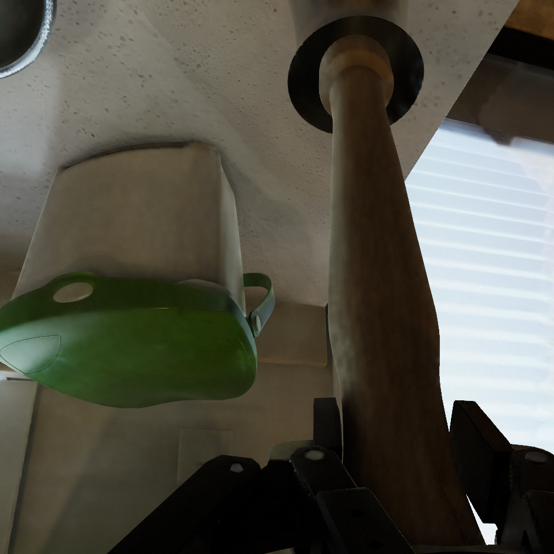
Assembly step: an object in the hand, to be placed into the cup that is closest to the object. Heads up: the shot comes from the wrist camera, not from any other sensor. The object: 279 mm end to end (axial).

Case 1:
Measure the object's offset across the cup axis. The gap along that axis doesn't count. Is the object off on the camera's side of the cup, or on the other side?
the camera's side
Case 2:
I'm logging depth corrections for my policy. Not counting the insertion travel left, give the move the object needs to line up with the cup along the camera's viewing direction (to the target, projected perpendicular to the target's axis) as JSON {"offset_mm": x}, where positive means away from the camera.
{"offset_mm": 15.2}
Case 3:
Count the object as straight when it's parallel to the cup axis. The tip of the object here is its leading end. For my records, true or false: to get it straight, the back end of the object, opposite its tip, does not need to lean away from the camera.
False
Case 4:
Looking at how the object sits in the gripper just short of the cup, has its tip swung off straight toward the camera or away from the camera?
Its tip has swung 14° away from the camera.
